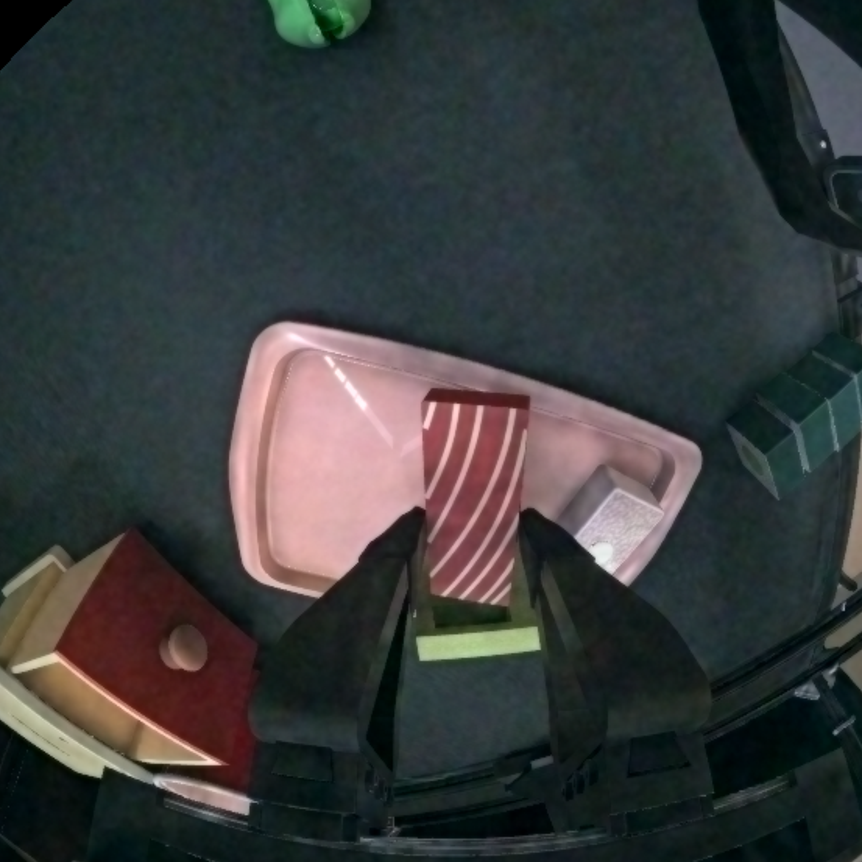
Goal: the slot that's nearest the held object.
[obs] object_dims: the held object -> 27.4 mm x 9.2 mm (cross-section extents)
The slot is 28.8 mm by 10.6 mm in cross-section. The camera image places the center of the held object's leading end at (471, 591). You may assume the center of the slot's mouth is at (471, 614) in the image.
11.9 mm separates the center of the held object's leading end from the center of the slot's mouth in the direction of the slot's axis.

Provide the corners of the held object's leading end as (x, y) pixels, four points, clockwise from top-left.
(436, 576), (511, 587), (508, 606), (430, 595)

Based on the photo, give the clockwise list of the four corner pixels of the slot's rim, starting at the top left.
(432, 606), (507, 600), (512, 621), (433, 628)

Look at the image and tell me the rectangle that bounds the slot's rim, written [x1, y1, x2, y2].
[432, 600, 512, 628]

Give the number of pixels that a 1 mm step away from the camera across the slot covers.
2.1

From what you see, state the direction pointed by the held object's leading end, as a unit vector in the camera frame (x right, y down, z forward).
[-0.02, 0.83, 0.56]

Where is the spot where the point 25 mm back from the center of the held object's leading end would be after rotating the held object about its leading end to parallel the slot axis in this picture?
(471, 539)

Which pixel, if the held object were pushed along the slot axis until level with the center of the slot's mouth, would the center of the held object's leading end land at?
(471, 612)

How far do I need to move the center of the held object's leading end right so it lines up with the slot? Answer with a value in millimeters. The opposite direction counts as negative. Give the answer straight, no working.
0

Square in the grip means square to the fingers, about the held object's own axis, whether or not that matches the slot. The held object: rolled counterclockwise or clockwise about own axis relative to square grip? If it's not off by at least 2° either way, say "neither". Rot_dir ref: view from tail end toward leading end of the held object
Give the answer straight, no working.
clockwise

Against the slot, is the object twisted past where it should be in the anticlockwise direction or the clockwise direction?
clockwise

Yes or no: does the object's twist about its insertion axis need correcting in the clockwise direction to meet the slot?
No

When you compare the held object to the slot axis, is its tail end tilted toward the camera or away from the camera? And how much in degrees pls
0°

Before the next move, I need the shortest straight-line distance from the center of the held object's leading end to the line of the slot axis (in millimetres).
1
